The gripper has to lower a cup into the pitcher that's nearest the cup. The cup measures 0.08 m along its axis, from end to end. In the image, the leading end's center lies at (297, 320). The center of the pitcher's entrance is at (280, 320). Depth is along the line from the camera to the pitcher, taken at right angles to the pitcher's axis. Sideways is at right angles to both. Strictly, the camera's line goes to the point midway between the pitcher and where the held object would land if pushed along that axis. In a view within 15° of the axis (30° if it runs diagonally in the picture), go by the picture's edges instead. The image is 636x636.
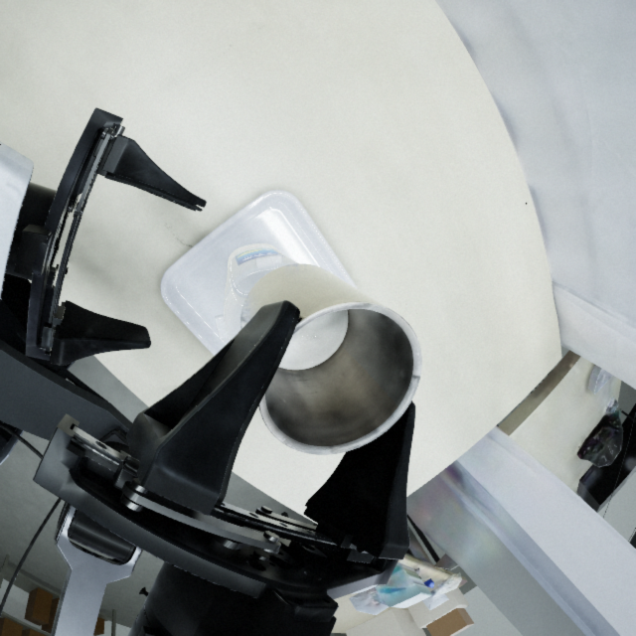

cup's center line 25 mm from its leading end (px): (309, 335)
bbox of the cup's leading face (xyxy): [240, 263, 350, 370]
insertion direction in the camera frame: [-0.28, -0.34, 0.90]
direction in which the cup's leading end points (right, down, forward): [-0.30, -0.33, 0.90]
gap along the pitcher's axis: 29 mm
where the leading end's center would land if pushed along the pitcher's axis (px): (288, 305)
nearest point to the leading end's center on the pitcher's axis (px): (288, 337)

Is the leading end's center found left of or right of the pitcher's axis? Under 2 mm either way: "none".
right

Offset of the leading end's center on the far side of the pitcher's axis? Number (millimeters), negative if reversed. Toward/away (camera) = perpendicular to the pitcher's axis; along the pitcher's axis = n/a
-7

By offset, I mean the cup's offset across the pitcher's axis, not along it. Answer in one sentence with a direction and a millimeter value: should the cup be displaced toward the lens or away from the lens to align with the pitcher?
It should be displaced 7 mm away from the lens.
